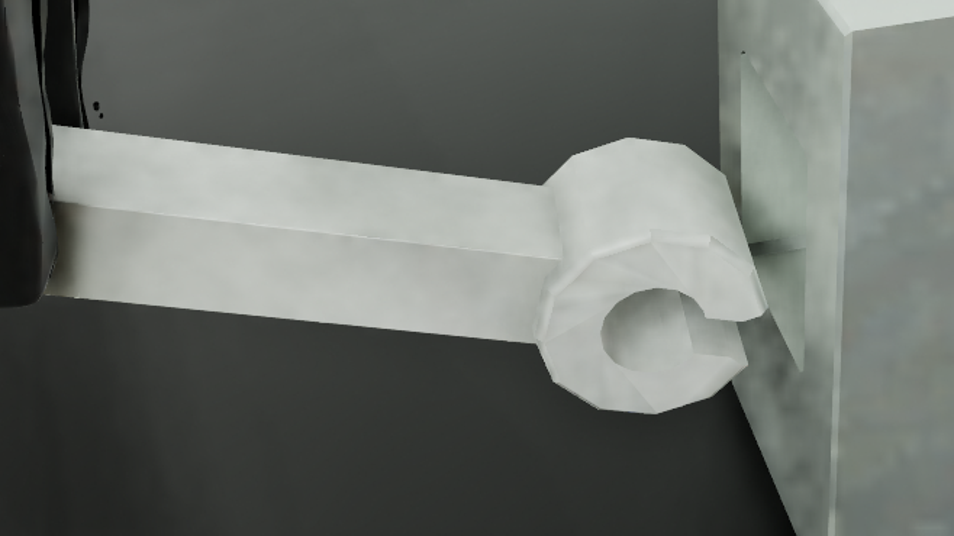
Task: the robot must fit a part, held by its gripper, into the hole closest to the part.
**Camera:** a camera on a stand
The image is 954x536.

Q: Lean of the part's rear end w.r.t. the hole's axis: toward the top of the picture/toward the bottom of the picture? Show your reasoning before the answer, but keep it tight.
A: Leading end at (742, 286)
50 mm back along its center line: (303, 237)
If it were straight, that would be at (304, 362)
The difference has a component of 123.5 px toward the top of the picture
At about 9.2 px/mm, that's 123.5 / 9.2 = 13.4 mm
Its rear end leans asin(13.4 / 50) = 16° that way, so its leading end points toward the bottom of the picture
=> up

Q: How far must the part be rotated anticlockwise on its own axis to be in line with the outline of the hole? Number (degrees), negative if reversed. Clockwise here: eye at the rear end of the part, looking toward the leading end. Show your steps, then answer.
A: Across its leading end, its midline runs from (727, 331) to (758, 239)
Matched to the hole, that would run from (728, 332) to (758, 239)
So it's rolled about 1° clockwise
=> 1

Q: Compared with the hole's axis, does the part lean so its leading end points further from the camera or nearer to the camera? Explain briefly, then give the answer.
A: If it were straight, the part would be seen about 78° from end-on
It's seen about 72° from end-on
Its rear end leans 78 - 72 = 6° nearer to the camera, so its leading end points further from the camera
=> further

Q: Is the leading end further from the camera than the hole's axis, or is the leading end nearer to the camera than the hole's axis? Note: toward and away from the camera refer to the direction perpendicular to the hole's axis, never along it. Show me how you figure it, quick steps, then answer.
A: Leading end at (742, 286), hole at (771, 209)
Gap along the axis ≈ 5.4 mm
Pushed straight in, it lands at (787, 278)
Its miss has a component of 3.7 px nearer to the camera
Scale that way ≈ 2.1 px/mm
Offset = 3.7 / 2.1 = 1.8 mm
=> nearer

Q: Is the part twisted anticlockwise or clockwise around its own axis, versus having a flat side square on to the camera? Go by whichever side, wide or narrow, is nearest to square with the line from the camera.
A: clockwise

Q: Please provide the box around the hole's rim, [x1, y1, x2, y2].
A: [740, 45, 807, 379]

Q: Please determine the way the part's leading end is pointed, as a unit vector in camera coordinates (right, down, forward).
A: [0.97, 0.13, 0.23]

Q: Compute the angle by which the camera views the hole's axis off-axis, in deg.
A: 76
